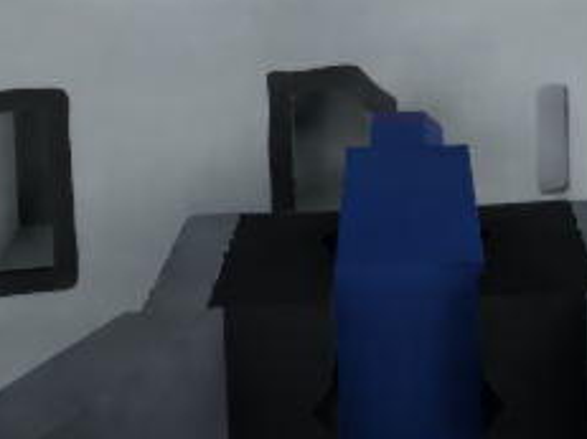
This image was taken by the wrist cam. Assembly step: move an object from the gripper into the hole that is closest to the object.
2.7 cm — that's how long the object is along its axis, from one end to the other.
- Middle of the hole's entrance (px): [334, 163]
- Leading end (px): [407, 178]
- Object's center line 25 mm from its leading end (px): [410, 358]
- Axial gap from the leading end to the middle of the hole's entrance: 9.0 mm
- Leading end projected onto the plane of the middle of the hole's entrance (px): [398, 144]
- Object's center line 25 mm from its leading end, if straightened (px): [441, 319]
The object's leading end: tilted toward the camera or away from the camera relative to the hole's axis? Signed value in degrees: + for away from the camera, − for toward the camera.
-7
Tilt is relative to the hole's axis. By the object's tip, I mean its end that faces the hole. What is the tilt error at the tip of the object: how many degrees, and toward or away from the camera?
7° toward the camera
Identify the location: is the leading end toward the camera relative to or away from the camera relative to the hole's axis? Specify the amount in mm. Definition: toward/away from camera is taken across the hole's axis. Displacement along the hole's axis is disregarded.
Toward, 0.7 mm
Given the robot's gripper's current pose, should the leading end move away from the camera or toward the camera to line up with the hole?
Away
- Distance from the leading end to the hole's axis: 8.2 mm
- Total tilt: 10°
